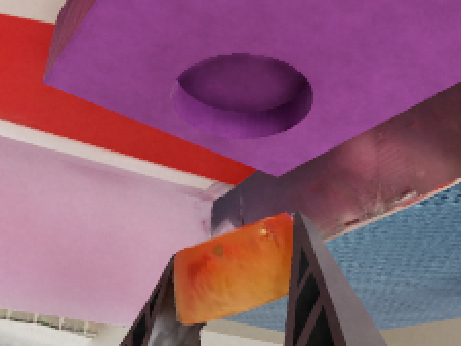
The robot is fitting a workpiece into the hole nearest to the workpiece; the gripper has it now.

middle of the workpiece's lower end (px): (230, 232)
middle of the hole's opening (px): (241, 101)
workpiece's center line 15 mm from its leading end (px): (251, 288)
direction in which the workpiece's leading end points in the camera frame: [-0.34, -0.94, 0.03]
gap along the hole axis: 37.4 mm
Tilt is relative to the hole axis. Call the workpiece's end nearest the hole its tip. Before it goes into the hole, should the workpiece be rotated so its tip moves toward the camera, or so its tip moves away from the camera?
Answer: It should be rotated so its tip moves away from the camera.
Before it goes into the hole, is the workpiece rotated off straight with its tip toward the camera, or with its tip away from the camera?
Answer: It's rotated with its tip toward the camera.
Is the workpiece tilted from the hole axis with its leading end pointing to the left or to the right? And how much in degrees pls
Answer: left, 22°
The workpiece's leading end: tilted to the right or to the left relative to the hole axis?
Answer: left
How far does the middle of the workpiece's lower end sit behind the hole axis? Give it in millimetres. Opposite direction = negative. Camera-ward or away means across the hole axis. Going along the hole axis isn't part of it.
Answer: 3.1
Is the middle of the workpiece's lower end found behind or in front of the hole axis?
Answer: behind
